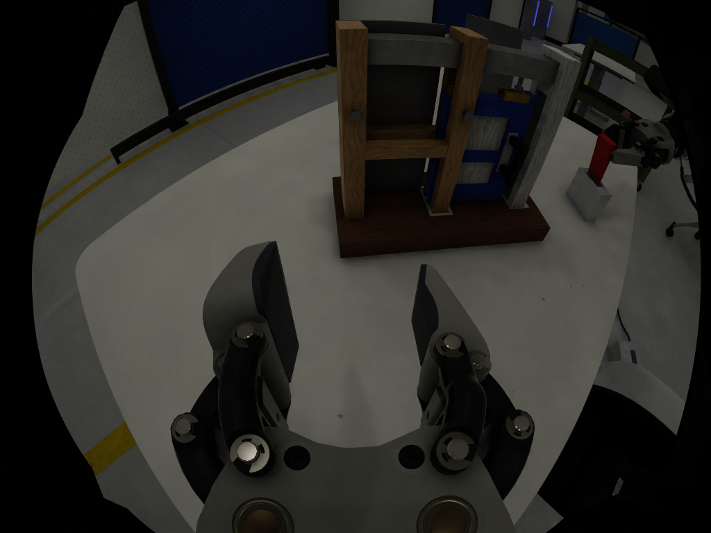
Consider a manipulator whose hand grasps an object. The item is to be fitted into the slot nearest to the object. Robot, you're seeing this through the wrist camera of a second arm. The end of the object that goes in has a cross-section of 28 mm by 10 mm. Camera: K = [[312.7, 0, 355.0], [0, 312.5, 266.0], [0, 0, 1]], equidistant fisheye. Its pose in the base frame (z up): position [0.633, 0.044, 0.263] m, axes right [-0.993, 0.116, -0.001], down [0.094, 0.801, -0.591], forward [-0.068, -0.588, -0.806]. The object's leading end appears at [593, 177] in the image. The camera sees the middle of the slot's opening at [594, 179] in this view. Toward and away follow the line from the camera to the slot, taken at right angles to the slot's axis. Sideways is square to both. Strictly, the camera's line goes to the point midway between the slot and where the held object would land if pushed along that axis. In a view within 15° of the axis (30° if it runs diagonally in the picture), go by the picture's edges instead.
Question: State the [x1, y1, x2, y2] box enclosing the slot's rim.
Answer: [585, 172, 603, 187]
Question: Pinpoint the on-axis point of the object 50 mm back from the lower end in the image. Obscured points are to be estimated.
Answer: [604, 149]
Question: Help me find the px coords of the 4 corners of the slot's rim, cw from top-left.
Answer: [585, 172], [591, 172], [603, 187], [597, 186]
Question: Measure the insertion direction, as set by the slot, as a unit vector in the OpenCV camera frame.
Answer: [0.00, 0.59, 0.81]
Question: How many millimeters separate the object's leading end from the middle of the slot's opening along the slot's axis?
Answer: 0.9 mm
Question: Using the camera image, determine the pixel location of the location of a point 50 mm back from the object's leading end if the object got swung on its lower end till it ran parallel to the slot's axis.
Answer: [608, 150]
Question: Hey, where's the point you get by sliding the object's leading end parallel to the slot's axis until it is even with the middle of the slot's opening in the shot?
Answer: [593, 177]
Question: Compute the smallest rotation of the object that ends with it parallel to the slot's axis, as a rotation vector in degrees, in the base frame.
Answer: [-1, -10, 0]
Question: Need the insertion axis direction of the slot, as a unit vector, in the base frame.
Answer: [0.00, 0.00, -1.00]
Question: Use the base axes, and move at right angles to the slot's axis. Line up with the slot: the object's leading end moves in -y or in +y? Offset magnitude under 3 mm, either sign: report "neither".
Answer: +y
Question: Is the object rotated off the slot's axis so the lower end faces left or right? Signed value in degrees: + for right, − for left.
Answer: 6.5
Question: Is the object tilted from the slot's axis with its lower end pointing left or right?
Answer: Right
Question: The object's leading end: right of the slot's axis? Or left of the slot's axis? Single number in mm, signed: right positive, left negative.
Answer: -2.6
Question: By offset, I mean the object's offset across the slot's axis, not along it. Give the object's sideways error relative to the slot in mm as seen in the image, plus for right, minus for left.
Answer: -2.6 mm
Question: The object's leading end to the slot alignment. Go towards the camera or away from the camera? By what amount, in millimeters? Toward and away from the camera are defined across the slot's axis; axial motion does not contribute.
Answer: Can't tell exactly from this view: somewhere between 14.0 mm towards and 2.0 mm away. I'd look again from closer, or from another side.
